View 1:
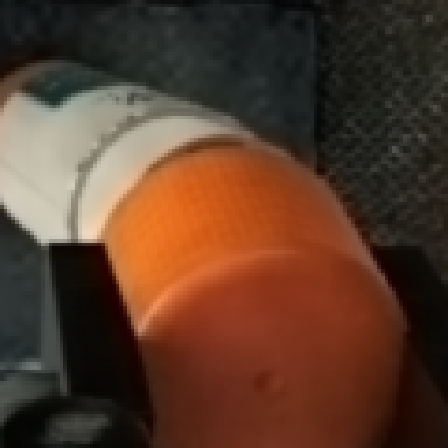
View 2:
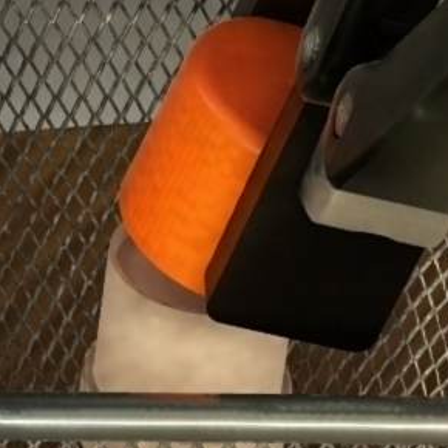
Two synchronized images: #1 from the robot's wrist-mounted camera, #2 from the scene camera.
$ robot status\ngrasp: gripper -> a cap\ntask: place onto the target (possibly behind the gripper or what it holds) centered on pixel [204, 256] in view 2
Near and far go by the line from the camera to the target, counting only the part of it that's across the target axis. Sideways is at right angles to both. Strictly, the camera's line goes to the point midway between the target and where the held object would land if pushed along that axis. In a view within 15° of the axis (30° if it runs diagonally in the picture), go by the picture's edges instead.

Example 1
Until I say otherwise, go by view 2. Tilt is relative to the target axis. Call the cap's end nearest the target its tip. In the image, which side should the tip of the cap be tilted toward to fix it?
Right
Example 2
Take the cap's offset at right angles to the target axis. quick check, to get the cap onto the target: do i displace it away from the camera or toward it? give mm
away from the camera, 1 mm
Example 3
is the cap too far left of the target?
no
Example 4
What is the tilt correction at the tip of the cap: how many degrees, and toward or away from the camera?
4° toward the camera
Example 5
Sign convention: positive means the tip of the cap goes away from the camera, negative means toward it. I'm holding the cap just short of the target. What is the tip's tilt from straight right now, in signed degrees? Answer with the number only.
4
